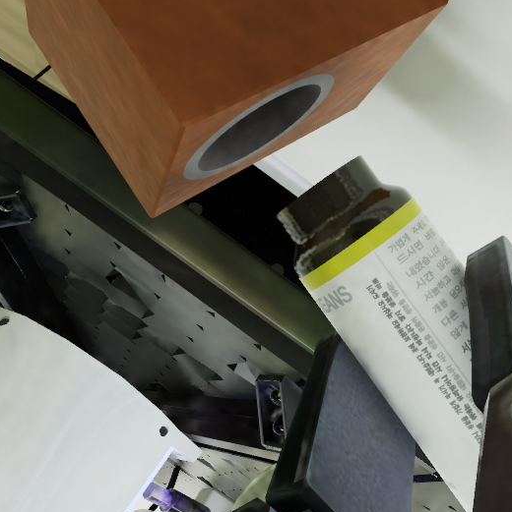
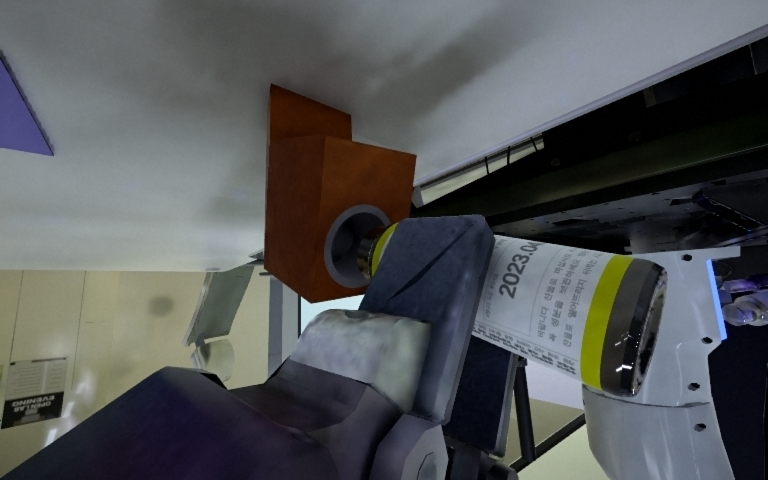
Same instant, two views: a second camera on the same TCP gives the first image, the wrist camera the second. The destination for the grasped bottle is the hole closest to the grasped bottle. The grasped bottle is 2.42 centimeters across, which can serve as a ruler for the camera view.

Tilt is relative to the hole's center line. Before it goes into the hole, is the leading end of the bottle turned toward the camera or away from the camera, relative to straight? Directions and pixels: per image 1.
toward

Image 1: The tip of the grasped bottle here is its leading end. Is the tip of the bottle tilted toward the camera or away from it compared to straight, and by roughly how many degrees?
Toward the camera, 2°

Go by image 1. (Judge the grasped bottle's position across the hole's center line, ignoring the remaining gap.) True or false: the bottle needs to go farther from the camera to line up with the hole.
True

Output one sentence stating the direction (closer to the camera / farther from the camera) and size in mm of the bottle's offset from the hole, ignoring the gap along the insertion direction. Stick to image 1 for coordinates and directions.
The bottle is 2.8 mm closer to the camera.

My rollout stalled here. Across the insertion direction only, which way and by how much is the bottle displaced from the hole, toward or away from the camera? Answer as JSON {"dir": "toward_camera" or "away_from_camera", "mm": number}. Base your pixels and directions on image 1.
{"dir": "toward_camera", "mm": 2.8}

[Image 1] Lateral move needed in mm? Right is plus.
-2.8 mm

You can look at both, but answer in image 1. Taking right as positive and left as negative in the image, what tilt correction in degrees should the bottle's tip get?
2°

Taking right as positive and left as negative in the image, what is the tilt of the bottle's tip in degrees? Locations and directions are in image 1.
-2°
